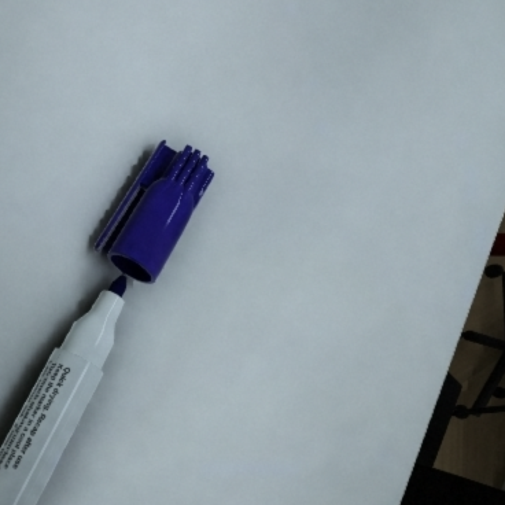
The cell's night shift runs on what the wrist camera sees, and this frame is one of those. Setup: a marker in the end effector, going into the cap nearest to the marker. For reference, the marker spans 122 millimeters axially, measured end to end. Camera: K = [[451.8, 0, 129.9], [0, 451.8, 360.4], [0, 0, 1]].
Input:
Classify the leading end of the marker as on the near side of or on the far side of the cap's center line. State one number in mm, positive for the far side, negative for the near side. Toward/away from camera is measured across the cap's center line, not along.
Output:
2.2
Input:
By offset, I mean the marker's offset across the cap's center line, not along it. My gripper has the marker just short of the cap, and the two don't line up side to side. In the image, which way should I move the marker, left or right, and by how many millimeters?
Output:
Right, 0.6 mm
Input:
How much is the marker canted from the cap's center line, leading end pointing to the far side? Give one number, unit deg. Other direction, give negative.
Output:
5
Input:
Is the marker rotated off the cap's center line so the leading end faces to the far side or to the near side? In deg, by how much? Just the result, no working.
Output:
5 degrees to the far side
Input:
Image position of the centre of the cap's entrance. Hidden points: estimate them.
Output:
(131, 268)
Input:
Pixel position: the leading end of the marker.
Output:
(124, 275)
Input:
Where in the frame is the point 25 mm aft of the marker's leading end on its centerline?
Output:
(84, 350)
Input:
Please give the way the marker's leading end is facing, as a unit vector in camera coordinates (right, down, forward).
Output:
[0.44, -0.87, 0.22]
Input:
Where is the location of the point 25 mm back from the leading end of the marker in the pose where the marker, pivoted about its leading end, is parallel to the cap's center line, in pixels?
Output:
(81, 349)
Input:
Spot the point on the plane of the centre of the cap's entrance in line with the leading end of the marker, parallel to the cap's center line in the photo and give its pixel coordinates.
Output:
(128, 269)
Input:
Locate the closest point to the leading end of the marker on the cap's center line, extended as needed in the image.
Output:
(127, 274)
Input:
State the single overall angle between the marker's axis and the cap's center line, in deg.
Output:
5
